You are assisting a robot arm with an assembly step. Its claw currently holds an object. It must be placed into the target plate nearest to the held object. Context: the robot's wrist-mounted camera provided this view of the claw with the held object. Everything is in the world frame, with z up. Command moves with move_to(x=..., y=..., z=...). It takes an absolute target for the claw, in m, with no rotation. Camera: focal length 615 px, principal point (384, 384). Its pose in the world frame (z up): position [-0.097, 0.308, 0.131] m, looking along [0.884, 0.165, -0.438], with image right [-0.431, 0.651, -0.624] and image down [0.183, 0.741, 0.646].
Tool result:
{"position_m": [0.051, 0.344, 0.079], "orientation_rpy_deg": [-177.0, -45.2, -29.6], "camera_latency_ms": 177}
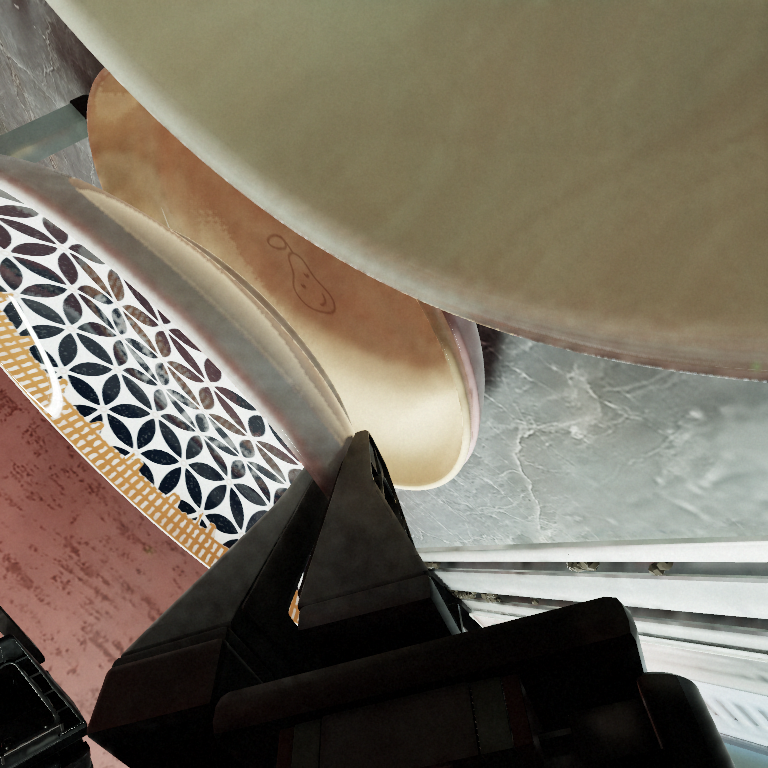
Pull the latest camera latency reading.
177 ms
